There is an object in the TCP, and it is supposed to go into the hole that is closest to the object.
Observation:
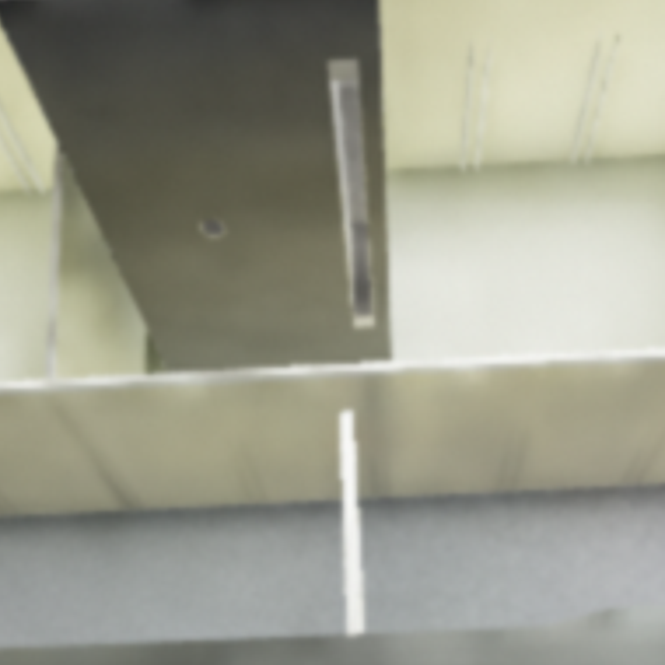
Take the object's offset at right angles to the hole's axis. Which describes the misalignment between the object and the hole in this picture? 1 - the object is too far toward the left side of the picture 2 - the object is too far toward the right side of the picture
1

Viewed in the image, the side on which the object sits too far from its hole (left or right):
Left

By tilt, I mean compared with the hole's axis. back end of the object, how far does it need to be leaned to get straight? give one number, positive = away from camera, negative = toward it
+5°

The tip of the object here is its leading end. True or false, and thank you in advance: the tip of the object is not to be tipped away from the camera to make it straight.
True

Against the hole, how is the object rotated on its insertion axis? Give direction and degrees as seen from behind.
Clockwise 2°
